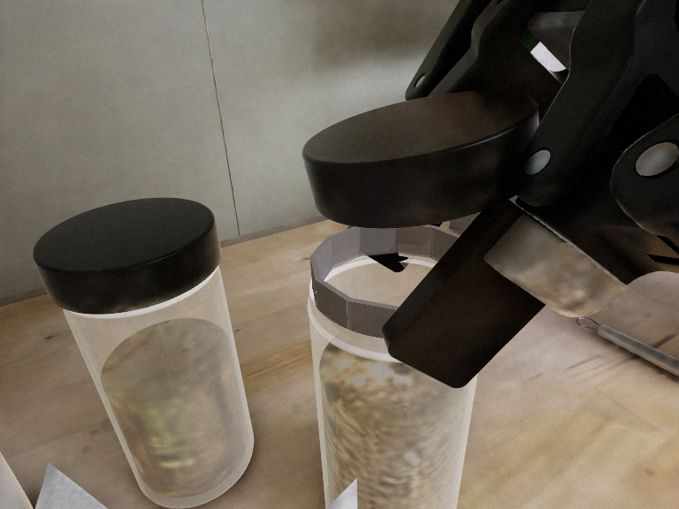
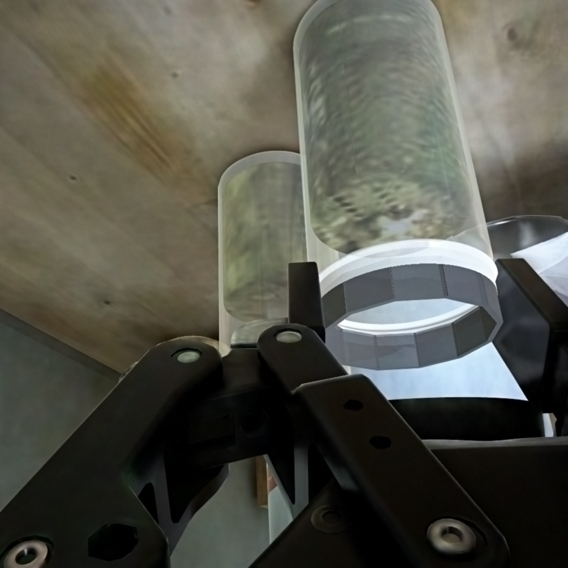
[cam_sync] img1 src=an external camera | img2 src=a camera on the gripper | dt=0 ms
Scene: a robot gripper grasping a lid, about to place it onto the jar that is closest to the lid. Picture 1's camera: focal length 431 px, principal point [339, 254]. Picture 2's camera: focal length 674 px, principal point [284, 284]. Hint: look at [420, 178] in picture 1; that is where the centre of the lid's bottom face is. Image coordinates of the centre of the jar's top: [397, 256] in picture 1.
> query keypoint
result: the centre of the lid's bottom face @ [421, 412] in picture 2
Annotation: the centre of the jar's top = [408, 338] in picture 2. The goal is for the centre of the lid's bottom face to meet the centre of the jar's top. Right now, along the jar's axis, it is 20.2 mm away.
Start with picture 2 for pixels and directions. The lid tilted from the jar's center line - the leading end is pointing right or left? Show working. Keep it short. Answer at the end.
Leading end at [421, 412]
10 mm back along its center line: [425, 458]
If it were straight, that would be at [428, 457]
The difference has a component of 3.7 px left
At about 4.68 px/mm, that's 3.7 / 4.68 = 0.8 mm
Its back end leans asin(0.8 / 10) = 5° that way, so its leading end points right
=> right
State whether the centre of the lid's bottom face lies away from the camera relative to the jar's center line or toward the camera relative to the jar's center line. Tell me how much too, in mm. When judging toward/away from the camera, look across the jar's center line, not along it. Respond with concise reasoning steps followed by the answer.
Picture 2: leading end at [421, 412], jar at [408, 338]
Picture 1: leading end at [420, 178], jar at [397, 256]
Let g be the gap along the axis, d the offset away from picture 2's camera, and s the offset to the right in picture 2
s ≈ 0.3 mm
In picture 2 it looks 16.6 mm out along the axis: 0.92 g + 0.39 d = 16.6
In picture 1 it looks 4.6 mm across the axis (right is positive): -0.88 d + 0.47 s = 4.6
Solving: g = 20.2 mm, d = -5.1 mm
=> toward, 5.1 mm
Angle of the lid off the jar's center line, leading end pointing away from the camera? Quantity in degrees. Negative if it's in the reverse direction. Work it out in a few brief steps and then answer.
If it were straight, the lid would be seen about 73° from end-on
It's seen about 84° from end-on
Its back end leans 84 - 73 = 11° away from the camera, so its leading end points toward the camera
=> -11
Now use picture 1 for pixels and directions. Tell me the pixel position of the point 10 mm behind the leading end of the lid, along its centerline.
[414, 136]
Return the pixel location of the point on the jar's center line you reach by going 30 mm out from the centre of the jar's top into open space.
[402, 138]
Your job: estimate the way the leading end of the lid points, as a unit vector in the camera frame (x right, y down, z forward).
[0.23, 0.85, 0.47]
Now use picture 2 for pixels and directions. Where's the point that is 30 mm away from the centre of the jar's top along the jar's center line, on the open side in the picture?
[428, 461]
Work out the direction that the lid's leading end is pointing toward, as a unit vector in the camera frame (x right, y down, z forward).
[-0.02, -0.96, 0.30]
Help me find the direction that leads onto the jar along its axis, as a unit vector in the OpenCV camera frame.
[-0.06, -0.88, 0.48]
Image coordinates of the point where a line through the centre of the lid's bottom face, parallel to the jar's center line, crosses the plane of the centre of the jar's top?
[408, 329]
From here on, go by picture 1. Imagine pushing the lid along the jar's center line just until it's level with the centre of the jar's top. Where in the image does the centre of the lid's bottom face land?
[415, 253]
